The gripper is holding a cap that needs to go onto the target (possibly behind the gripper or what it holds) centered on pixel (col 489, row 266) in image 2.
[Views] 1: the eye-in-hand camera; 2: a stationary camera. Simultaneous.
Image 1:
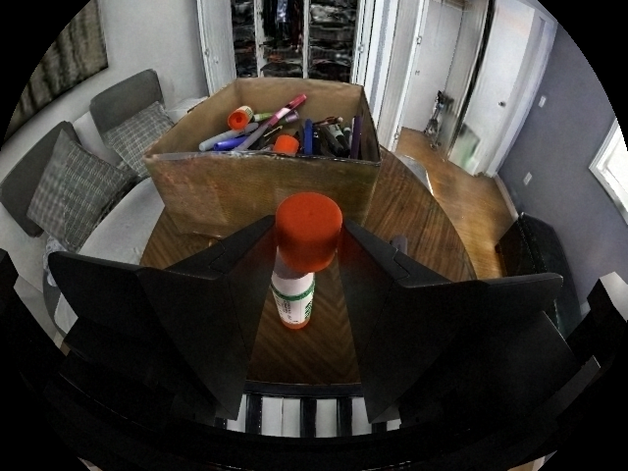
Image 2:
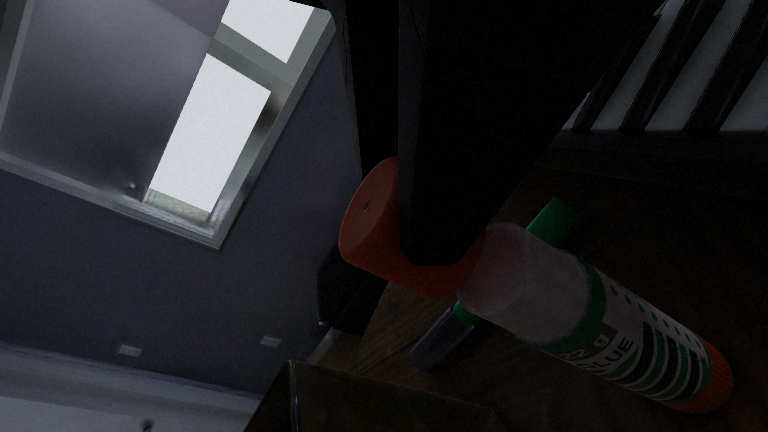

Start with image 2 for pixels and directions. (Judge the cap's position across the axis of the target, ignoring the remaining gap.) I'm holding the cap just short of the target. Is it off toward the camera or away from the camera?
It's off away from the camera.
